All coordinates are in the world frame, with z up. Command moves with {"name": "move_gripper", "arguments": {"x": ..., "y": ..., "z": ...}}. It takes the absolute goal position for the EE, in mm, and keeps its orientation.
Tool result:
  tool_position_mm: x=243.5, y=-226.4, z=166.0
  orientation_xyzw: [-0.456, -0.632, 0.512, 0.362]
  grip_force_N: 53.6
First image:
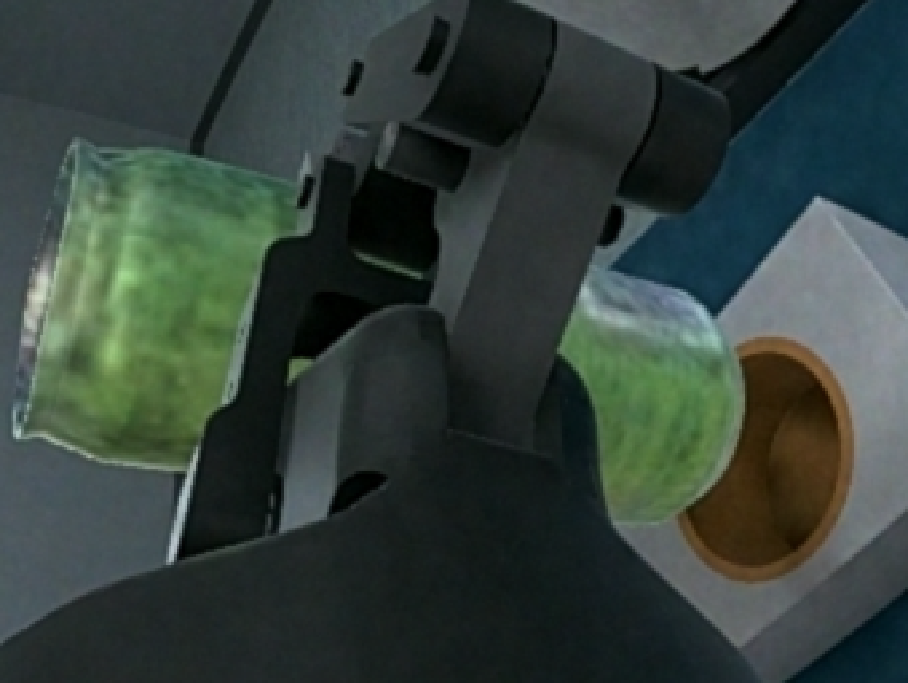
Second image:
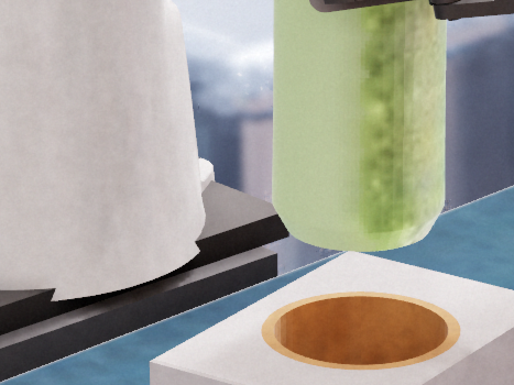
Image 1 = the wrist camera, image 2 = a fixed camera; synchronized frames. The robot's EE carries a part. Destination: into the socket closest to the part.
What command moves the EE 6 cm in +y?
{"name": "move_gripper", "arguments": {"x": 243.5, "y": -166.4, "z": 166.0}}

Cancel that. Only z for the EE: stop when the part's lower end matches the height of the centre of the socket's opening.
{"name": "move_gripper", "arguments": {"x": 243.5, "y": -226.4, "z": 132.3}}
